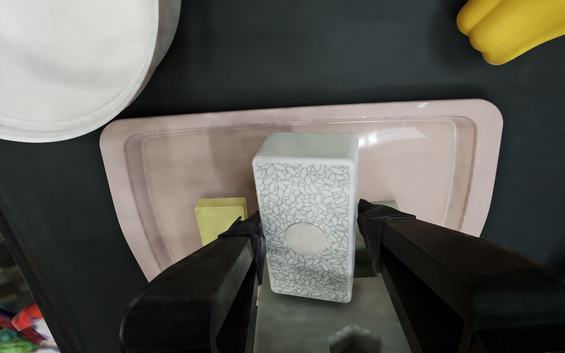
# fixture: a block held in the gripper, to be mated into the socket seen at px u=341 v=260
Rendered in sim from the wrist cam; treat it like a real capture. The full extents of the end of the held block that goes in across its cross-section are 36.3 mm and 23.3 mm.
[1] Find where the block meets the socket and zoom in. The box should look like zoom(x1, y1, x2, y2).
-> zoom(140, 23, 470, 353)
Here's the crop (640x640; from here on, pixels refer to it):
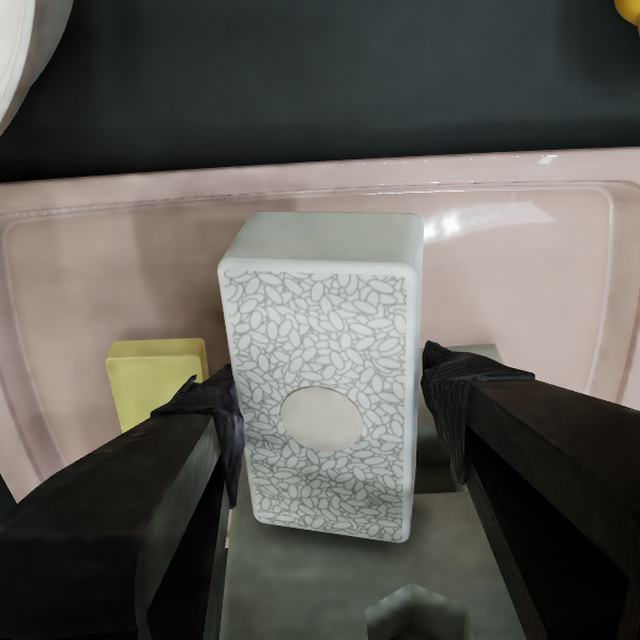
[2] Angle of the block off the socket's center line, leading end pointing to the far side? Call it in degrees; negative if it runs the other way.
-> 0.0
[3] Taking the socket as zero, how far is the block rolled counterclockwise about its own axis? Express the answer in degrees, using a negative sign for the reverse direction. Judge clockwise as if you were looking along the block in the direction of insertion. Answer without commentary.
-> -12.7
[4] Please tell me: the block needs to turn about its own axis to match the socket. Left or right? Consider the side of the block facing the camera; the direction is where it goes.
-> right
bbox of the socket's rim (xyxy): [317, 424, 471, 498]
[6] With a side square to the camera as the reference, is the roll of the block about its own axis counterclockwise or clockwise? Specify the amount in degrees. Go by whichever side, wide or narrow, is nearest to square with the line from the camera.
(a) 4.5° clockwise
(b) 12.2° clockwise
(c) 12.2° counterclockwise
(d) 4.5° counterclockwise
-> b
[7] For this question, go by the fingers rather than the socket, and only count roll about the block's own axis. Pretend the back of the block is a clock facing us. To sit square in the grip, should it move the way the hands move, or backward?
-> It should move backward, 14.9°.
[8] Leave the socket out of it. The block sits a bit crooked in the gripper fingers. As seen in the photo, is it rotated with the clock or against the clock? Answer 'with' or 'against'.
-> with
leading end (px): (337, 497)
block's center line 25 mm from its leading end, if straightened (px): (333, 419)
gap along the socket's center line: 0.3 cm
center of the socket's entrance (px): (389, 459)
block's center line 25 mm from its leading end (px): (332, 419)
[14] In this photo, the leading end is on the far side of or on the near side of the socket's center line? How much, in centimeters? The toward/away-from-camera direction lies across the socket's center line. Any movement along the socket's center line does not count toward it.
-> 1.6 cm to the near side
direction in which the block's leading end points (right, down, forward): [0.09, 0.85, 0.51]
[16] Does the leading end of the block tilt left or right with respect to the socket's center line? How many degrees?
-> 0.2° right
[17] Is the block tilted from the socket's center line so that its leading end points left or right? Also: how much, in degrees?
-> 0.2° right
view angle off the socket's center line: 44.9°
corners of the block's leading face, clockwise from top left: (279, 455), (414, 470), (407, 547), (256, 526)
